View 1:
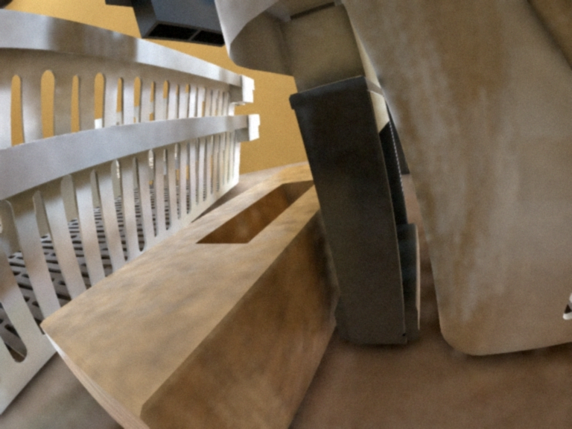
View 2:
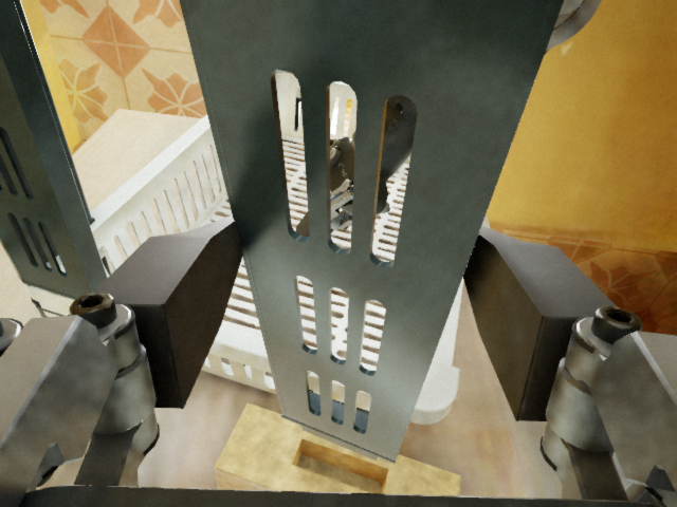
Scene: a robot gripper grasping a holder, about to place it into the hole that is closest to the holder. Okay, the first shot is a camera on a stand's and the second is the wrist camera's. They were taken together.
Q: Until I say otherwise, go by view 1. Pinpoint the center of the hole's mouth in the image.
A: [270, 204]

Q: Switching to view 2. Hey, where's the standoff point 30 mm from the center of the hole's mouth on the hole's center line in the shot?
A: [346, 442]

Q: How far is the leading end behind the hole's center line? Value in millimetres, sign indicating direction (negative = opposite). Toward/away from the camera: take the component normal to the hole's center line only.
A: -14

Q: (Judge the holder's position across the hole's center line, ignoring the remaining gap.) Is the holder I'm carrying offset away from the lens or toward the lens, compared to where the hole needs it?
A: It's offset toward the lens.

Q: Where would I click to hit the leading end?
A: [342, 436]

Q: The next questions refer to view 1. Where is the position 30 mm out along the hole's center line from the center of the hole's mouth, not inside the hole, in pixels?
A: [247, 112]

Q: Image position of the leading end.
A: [194, 35]

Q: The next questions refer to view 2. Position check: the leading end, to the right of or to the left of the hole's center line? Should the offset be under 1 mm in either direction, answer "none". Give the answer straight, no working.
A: left

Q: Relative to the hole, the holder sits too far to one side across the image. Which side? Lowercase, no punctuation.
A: left

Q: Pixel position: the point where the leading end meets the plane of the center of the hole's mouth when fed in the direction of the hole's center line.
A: [331, 489]

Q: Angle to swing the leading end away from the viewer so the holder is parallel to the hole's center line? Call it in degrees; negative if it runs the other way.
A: -11

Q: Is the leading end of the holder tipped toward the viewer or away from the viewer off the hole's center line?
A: away

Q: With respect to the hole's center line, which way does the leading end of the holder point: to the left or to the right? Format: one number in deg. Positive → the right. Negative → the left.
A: 3

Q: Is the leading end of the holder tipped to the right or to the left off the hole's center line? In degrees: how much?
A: 3 deg right

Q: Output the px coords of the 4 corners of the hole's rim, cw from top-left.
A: [301, 438], [388, 469], [382, 497], [291, 464]

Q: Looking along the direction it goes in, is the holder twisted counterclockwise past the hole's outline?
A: No.

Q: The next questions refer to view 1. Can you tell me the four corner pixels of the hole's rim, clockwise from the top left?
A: [194, 243], [282, 183], [320, 178], [247, 243]

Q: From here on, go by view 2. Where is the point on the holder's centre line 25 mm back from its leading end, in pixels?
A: [343, 418]

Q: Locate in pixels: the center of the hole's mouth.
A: [340, 466]

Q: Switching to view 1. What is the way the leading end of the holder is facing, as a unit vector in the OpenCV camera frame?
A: [0.37, 0.91, 0.18]

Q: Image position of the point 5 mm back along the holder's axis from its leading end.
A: [190, 24]

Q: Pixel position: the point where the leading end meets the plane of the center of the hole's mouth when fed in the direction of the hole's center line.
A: [236, 206]
